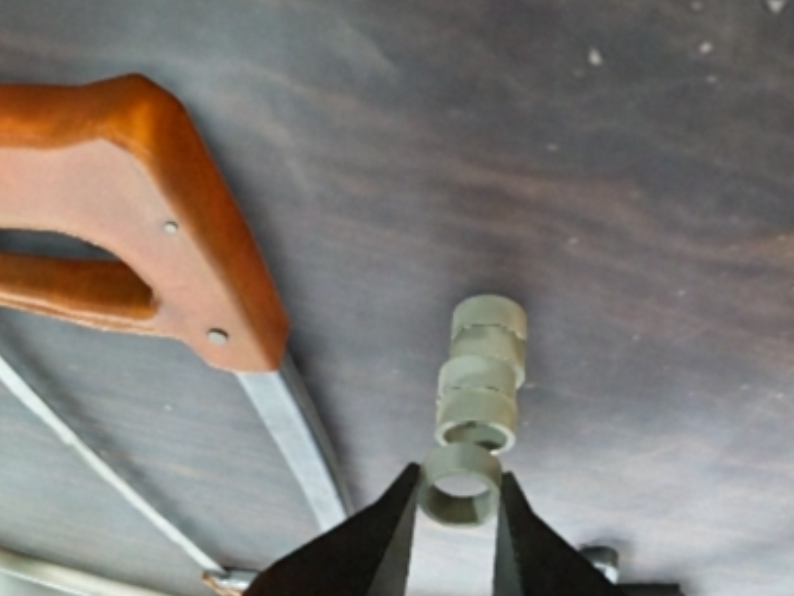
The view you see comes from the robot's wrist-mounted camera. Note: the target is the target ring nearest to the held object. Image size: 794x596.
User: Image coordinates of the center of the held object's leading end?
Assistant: (462, 472)
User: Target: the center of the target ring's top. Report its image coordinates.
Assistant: (475, 438)
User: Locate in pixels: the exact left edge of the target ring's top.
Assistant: (435, 436)
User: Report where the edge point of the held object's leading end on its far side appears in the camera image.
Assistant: (460, 501)
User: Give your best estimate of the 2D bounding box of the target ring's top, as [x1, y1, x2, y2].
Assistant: [435, 419, 515, 456]
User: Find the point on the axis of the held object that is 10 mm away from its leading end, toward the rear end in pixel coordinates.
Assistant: (459, 500)
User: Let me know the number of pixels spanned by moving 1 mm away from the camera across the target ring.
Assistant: 1.7
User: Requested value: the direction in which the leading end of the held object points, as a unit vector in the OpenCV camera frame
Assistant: [0.10, -0.53, 0.84]
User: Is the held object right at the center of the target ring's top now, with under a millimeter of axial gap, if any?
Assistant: No
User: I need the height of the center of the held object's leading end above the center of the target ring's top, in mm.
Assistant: 9.9 mm
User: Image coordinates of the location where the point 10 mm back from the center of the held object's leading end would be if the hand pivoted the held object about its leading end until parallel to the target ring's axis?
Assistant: (459, 508)
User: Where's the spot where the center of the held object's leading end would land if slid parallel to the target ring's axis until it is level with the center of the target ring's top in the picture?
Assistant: (464, 438)
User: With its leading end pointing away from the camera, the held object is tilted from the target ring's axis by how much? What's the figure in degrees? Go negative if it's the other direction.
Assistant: 22
